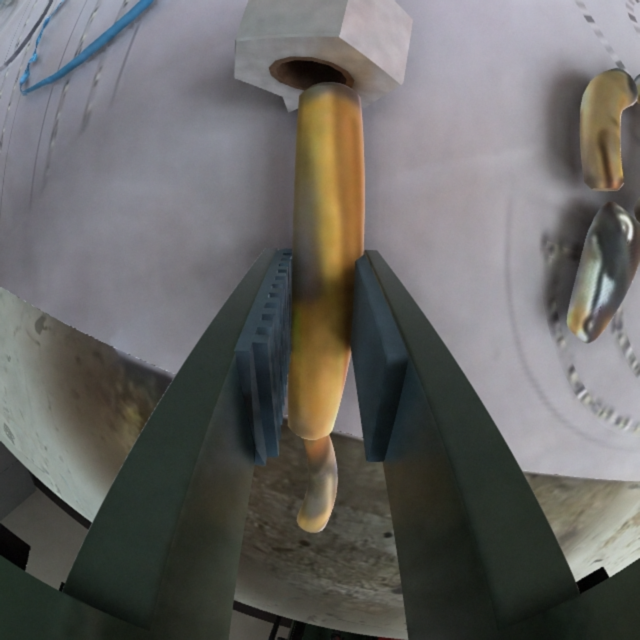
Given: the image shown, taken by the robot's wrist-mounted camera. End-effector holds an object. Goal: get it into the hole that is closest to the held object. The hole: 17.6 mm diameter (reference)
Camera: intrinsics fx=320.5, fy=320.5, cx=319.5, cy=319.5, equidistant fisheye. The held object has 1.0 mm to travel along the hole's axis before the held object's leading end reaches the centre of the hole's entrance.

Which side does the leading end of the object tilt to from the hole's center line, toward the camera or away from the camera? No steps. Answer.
away
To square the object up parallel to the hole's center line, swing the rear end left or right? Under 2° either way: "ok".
left
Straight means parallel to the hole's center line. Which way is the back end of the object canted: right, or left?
It's canted right.
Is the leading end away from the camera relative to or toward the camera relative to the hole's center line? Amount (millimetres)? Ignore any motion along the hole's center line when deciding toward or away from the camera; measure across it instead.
away, 4.3 mm
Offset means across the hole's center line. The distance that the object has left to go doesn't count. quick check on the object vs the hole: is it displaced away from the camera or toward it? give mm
away from the camera, 4.3 mm
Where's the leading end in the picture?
[331, 89]
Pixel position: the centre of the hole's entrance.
[311, 76]
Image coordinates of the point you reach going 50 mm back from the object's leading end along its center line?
[320, 276]
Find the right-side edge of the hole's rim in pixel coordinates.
[346, 83]
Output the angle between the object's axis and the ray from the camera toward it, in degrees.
65°
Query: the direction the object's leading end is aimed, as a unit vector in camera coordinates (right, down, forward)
[0.05, -0.96, -0.28]
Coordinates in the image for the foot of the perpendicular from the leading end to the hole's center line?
[310, 79]
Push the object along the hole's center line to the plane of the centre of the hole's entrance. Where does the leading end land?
[331, 86]
